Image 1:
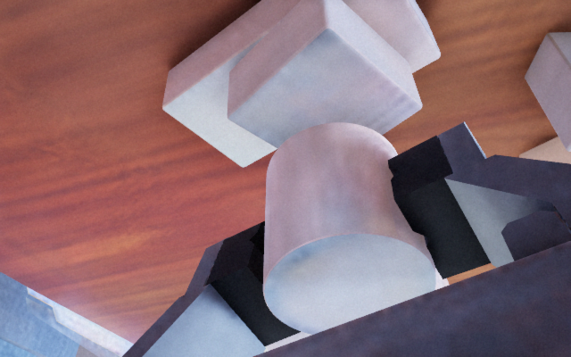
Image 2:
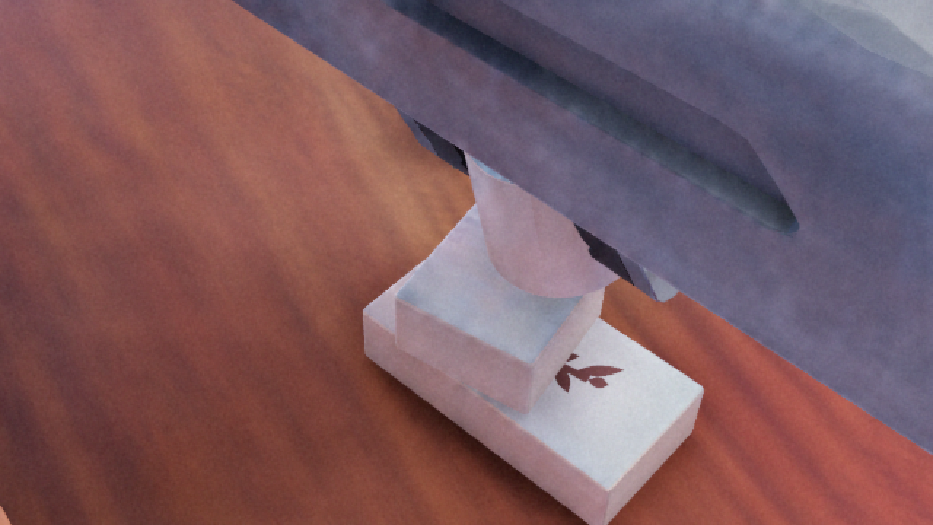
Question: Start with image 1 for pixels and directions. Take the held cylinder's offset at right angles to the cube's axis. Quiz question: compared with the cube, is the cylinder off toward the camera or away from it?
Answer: Away from it

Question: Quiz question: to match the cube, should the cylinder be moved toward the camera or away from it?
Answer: Toward it

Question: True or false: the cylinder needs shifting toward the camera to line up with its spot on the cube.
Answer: True

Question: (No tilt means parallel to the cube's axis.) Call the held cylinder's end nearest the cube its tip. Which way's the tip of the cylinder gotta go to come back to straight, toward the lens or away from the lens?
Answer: Toward

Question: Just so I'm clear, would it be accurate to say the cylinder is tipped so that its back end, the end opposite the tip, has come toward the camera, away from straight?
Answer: Yes

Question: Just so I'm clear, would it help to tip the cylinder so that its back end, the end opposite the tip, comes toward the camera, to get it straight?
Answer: No
